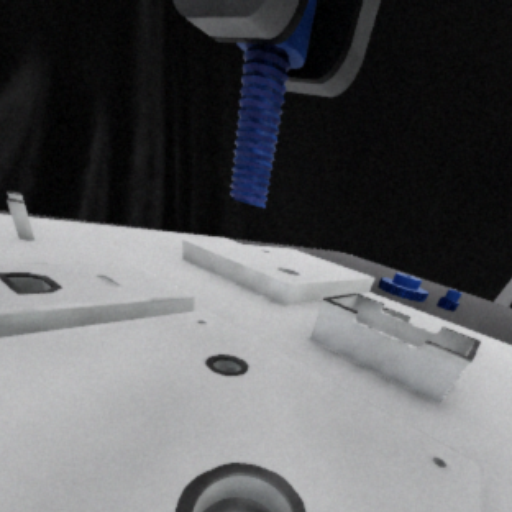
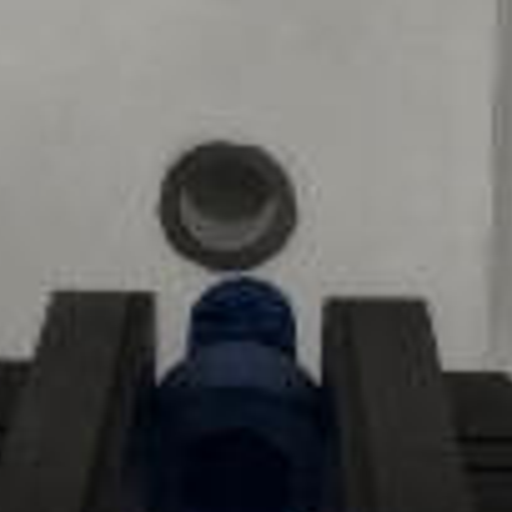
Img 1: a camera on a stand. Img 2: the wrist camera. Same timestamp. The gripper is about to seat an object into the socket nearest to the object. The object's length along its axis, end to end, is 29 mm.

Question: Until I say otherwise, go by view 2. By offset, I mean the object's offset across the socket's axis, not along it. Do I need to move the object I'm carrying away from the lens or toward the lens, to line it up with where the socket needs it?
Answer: I need to move it away from the lens.
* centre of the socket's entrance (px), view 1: [227, 364]
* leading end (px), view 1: [247, 202]
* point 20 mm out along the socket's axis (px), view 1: [236, 295]
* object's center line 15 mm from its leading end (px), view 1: [262, 99]
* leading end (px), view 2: [242, 324]
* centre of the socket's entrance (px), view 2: [227, 208]
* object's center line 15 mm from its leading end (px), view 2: [238, 399]
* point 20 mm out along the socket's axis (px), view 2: [221, 274]
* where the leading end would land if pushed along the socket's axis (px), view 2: [249, 188]
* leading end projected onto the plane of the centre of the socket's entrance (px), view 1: [228, 360]
